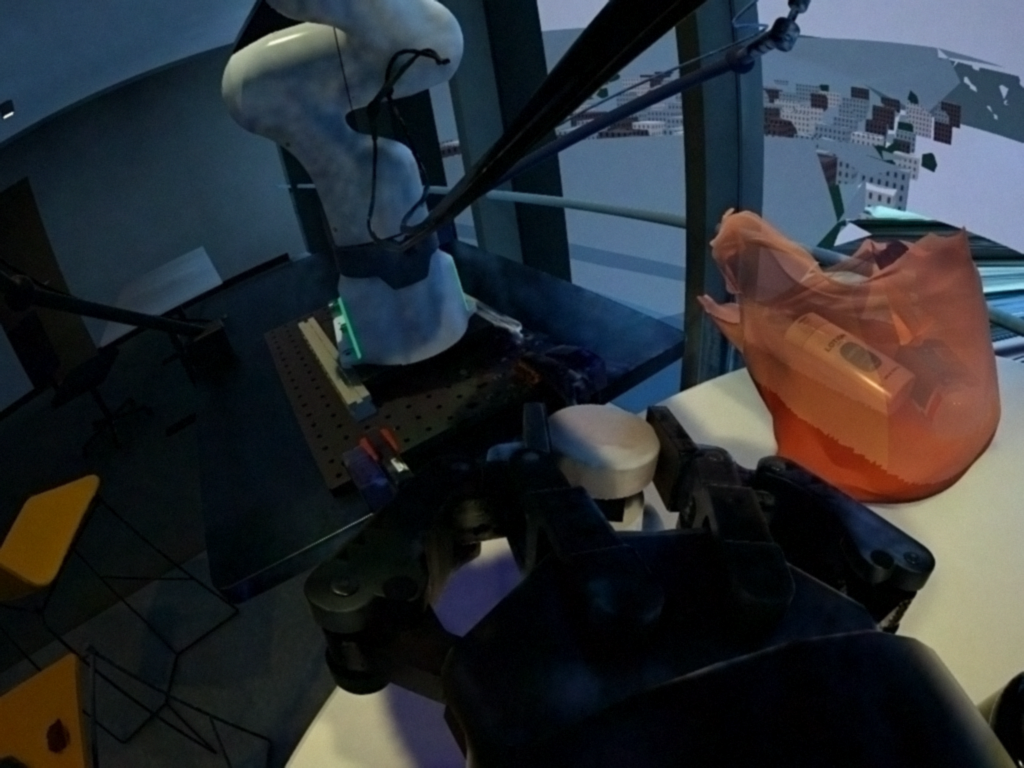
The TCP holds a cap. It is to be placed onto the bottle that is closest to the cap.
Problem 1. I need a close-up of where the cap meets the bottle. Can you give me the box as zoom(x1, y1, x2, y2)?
zoom(480, 400, 670, 590)
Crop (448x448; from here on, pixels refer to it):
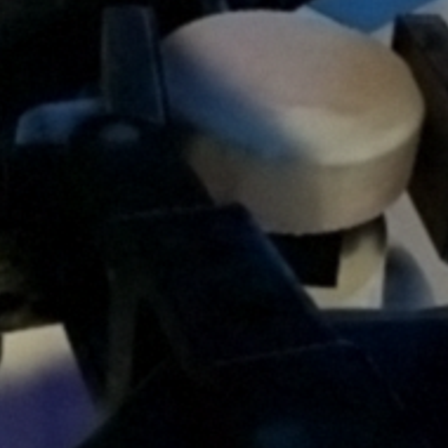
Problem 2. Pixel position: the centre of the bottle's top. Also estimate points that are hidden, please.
[275, 230]
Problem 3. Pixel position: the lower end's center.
[276, 147]
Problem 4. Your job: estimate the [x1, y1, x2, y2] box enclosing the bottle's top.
[162, 152, 385, 319]
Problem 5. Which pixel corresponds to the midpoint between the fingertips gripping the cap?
[267, 68]
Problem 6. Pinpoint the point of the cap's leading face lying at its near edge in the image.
[282, 235]
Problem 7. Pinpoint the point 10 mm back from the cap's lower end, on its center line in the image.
[286, 90]
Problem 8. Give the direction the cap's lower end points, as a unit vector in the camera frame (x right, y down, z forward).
[-0.05, 0.89, 0.45]
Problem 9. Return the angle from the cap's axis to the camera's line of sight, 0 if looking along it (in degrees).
55°
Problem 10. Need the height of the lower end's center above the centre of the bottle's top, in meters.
0.0165 m
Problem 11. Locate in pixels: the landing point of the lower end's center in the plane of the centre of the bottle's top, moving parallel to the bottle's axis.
[277, 222]
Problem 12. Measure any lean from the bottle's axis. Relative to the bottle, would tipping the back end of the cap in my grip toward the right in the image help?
No
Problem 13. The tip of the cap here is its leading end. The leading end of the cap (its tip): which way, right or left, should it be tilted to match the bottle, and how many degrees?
Right, 9°
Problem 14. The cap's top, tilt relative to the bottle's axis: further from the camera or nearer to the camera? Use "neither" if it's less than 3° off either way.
further
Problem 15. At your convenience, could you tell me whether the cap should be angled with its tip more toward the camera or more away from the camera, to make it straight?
Away
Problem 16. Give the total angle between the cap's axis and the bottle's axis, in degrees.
13°
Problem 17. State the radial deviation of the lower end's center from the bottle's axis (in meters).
0.0017 m
